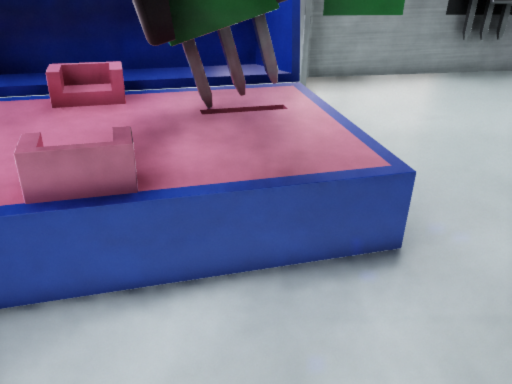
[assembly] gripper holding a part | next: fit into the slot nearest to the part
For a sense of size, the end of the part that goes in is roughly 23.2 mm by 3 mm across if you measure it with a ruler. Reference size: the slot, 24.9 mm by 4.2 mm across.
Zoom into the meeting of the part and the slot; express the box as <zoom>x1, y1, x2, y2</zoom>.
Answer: <zoom>160, 0, 310, 150</zoom>
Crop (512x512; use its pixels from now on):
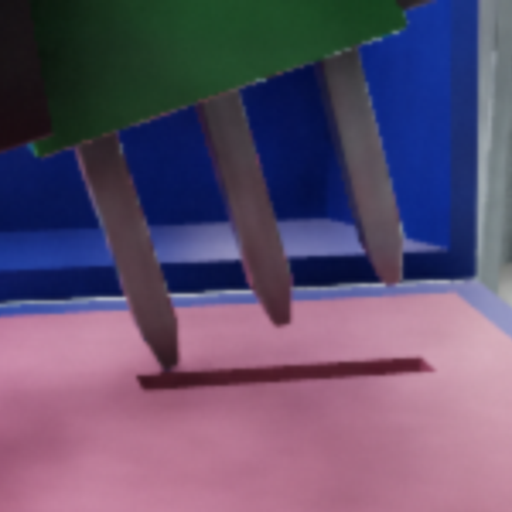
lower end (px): [283, 324]
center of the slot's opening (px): [287, 373]
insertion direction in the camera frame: [-0.03, 0.88, 0.47]
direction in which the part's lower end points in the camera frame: [0.26, 0.82, 0.51]
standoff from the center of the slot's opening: 3 mm
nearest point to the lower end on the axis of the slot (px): [288, 332]
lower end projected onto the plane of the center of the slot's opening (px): [282, 365]
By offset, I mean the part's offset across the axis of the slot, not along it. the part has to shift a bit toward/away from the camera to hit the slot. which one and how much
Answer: toward, 2 mm
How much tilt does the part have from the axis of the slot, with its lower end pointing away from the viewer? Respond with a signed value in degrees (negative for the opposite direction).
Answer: 3.6
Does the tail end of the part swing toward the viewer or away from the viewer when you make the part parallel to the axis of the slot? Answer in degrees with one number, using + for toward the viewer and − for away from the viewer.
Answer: -3.6
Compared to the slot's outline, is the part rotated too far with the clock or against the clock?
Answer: against
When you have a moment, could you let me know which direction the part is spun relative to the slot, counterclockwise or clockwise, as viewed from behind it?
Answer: Counterclockwise
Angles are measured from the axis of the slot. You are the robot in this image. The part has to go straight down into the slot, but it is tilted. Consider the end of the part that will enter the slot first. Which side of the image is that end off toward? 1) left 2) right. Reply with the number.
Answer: 2
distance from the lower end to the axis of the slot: 2 mm
